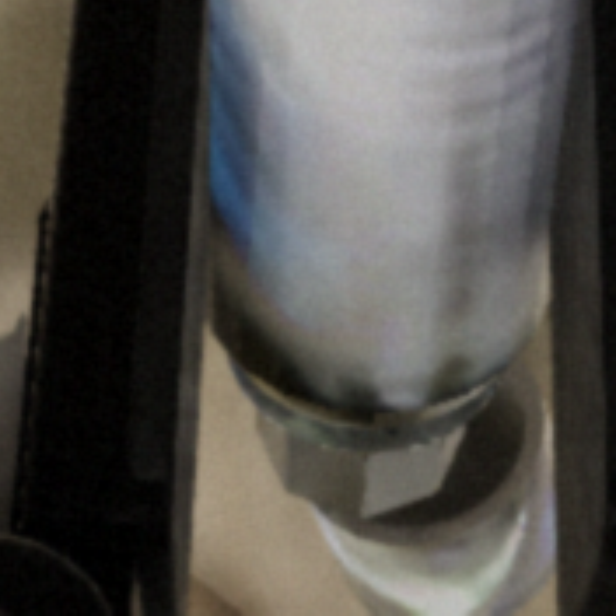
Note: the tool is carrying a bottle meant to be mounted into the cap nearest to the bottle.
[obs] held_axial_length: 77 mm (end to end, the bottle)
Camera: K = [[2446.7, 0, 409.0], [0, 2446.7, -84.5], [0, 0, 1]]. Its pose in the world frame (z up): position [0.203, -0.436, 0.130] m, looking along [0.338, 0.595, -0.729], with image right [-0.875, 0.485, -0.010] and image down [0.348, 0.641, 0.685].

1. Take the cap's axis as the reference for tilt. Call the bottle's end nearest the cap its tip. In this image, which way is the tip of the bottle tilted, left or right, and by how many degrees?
Left, 15 degrees
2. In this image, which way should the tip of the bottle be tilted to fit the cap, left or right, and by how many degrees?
Right, 15 degrees
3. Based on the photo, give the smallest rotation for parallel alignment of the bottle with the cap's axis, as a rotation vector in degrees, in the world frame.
[-3, 2, 14]
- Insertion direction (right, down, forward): [0.20, 0.68, 0.70]
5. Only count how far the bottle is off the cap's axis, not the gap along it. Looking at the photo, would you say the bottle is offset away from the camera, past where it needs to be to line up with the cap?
No
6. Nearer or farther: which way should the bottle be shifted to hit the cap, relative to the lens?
Farther
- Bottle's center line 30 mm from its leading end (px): [380, 112]
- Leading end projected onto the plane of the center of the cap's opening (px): [386, 497]
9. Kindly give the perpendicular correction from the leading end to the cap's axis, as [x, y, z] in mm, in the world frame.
[-2.2, 0.4, -4.9]
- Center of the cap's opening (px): [418, 430]
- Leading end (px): [360, 430]
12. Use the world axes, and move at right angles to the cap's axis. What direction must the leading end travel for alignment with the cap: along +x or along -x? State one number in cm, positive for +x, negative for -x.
-0.2
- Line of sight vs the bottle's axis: 36°
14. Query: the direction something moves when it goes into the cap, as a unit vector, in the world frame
[0.30, 0.95, -0.05]
